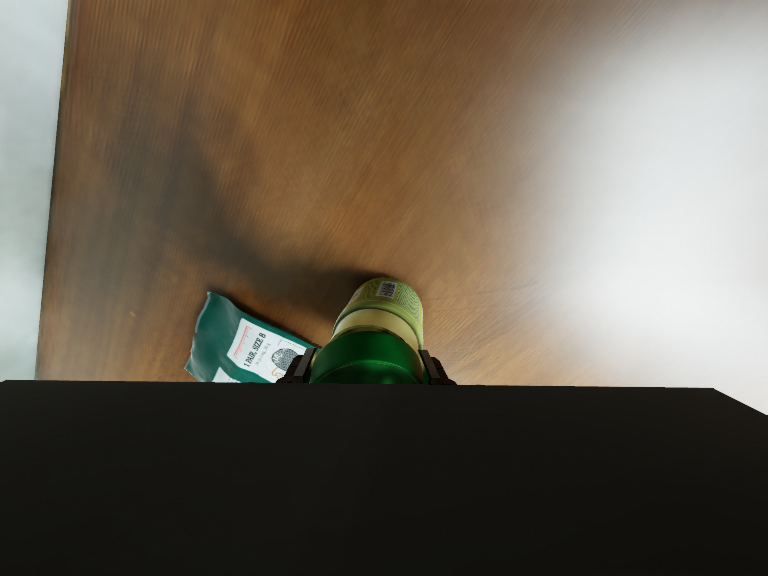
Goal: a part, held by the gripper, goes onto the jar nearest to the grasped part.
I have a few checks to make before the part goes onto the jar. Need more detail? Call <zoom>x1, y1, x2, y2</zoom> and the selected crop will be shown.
<zoom>310, 300, 470, 460</zoom>
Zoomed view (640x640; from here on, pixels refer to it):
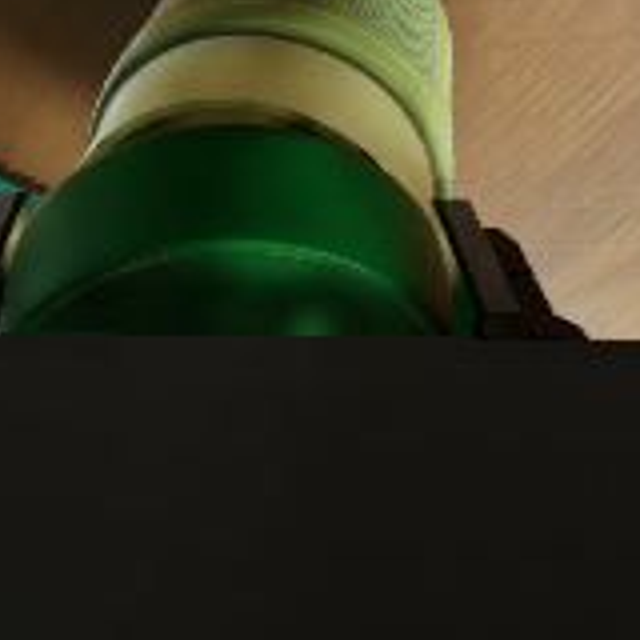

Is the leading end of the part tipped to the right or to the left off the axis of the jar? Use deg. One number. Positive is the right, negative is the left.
-12

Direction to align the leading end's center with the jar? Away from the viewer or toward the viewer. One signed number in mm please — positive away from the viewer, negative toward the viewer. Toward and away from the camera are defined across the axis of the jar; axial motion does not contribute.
+0.3

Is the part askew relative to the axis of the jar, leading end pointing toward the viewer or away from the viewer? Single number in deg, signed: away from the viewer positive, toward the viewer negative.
-3

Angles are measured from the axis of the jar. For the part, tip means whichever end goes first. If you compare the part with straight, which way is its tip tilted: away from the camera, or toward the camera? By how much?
Toward the camera, 3 degrees
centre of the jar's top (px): (240, 259)
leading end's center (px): (229, 296)
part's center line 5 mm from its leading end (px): (229, 321)
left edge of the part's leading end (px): (9, 266)
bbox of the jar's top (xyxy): [61, 101, 425, 400]
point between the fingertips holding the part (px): (229, 242)
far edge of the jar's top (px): (201, 392)
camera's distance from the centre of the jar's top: 19.0 cm
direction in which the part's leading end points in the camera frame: [-0.05, -0.49, 0.87]
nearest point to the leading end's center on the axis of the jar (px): (229, 298)
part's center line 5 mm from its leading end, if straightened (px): (223, 319)
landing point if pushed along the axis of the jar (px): (241, 258)
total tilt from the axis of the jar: 12 degrees
